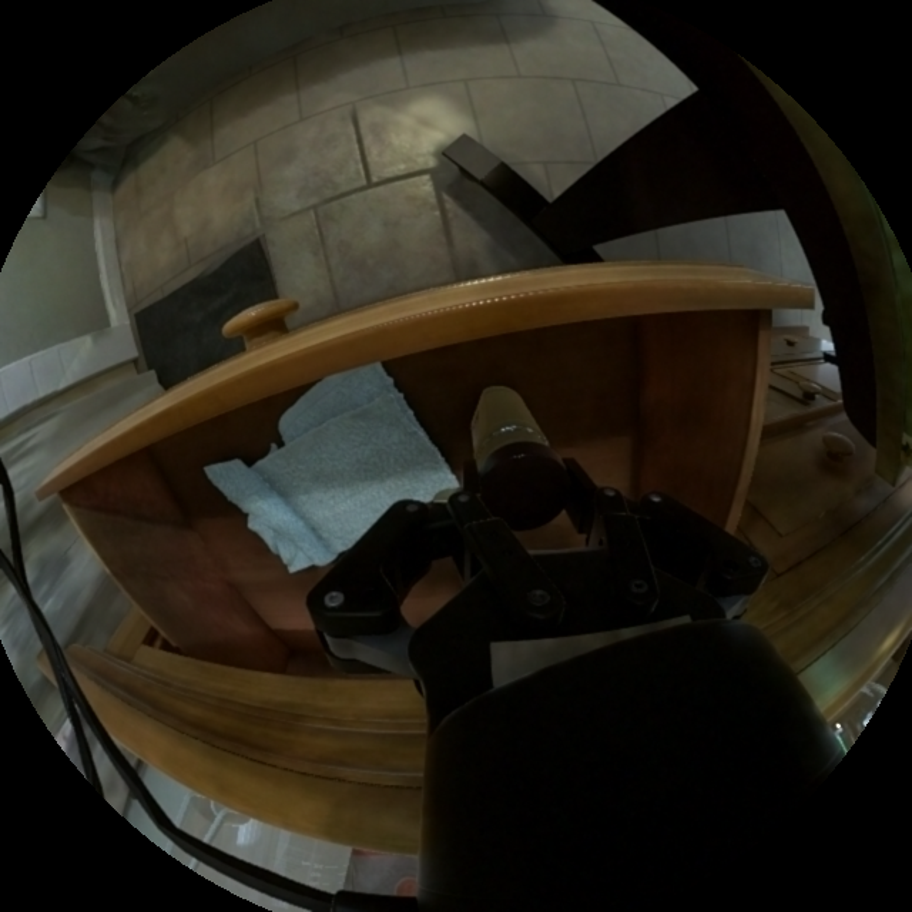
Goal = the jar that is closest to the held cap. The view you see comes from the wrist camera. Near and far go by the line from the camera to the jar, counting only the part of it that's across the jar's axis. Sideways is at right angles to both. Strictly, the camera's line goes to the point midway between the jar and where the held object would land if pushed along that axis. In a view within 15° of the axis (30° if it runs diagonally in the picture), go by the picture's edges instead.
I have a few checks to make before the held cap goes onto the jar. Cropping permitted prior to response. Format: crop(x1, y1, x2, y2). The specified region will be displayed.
crop(440, 360, 590, 510)
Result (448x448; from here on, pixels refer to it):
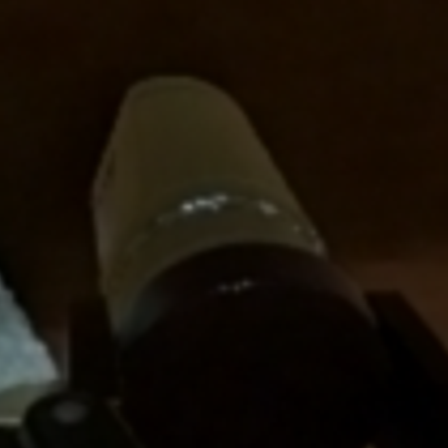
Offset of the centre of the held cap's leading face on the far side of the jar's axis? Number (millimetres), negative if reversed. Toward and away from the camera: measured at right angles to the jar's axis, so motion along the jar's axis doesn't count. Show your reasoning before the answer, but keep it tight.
Leading end at (241, 361), jar at (233, 336)
Gap along the axis ≈ 9.4 mm
Pushed straight on, it lands at (232, 332)
Its miss has a component of 4.2 px to the near side
Scale that way ≈ 5.04 px/mm
Offset = 4.2 / 5.04 = 0.8 mm
Answer: -0.8
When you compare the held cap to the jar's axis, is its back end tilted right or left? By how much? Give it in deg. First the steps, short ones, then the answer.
Leading end at (241, 361)
10 mm back along its center line: (252, 399)
If it were straight, that would be at (253, 395)
The difference has a component of 1.8 px left
At about 6.56 px/mm, that's 1.8 / 6.56 = 0.3 mm
Its back end leans asin(0.3 / 10) = 2° that way, so its leading end points right
Answer: left, 2°
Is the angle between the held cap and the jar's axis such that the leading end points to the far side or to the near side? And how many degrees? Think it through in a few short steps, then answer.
If it were straight, the held cap would be seen about 34° from end-on
It's seen about 37° from end-on
Its back end leans 37 - 34 = 3° to the far side, so its leading end points to the near side
Answer: near side, 3°
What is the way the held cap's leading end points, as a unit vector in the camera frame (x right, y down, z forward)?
[0.00, -0.51, 0.86]
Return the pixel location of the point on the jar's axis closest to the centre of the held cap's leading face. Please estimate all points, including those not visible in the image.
(243, 365)
